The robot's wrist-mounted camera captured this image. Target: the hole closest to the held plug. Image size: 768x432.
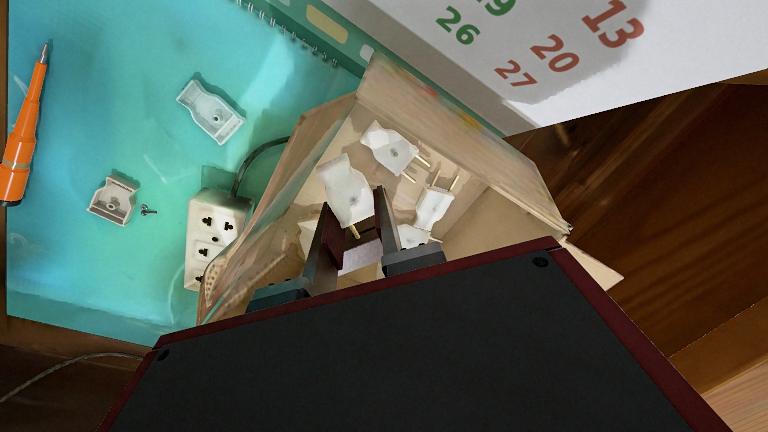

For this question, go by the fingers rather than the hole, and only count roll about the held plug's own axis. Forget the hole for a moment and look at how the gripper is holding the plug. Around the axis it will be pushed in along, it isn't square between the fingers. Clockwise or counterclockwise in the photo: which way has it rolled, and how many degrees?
counterclockwise, 8 degrees

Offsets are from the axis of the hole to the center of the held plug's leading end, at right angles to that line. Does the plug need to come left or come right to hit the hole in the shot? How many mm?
Left, 2.3 mm

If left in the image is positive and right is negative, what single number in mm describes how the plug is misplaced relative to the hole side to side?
-2.3 mm

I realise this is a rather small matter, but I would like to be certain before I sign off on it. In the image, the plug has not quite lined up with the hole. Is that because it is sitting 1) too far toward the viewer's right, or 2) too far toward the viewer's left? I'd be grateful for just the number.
1

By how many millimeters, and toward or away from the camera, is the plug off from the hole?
6.9 mm toward the camera.

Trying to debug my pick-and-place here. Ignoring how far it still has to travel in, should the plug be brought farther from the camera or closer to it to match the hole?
Farther

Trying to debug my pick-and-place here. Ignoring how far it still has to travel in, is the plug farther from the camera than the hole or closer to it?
Closer

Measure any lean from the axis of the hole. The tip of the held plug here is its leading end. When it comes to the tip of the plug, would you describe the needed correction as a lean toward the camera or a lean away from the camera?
Toward
